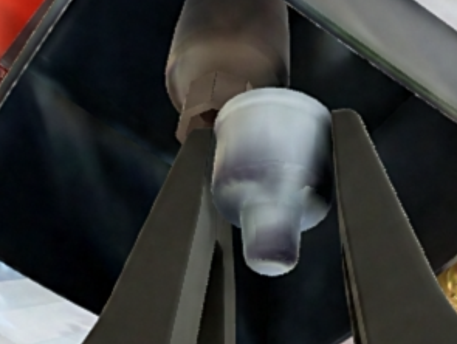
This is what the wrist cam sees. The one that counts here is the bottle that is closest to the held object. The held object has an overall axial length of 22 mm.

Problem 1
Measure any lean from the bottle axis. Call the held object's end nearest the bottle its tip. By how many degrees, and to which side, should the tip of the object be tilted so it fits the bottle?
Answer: 2° to the right
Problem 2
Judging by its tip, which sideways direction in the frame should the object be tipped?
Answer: Right
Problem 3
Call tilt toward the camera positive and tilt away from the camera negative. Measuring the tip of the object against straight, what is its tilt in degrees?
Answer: +12°
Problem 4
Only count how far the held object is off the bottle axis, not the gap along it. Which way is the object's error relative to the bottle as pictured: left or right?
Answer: Right
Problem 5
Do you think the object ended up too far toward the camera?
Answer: Yes
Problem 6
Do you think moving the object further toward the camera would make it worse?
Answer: Yes
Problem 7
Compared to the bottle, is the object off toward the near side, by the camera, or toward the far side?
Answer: Toward the near side, 7.5 mm.
